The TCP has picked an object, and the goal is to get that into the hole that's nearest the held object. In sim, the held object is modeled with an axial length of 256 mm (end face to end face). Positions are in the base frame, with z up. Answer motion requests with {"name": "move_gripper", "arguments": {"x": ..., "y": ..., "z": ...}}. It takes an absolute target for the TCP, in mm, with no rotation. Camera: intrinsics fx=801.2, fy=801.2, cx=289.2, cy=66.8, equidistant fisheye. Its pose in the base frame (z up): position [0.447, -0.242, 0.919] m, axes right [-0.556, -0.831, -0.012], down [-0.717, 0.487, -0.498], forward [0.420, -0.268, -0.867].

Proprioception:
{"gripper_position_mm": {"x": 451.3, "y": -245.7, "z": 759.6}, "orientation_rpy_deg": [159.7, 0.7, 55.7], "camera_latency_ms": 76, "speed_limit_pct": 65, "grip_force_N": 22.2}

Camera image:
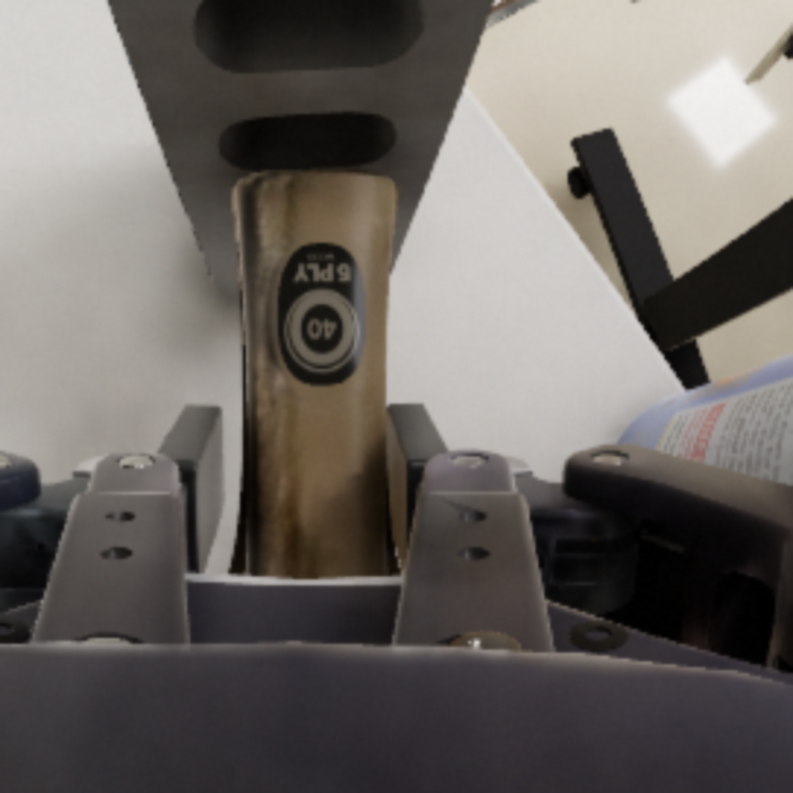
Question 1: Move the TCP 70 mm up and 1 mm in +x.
{"name": "move_gripper", "arguments": {"x": 452.3, "y": -245.7, "z": 829.6}}
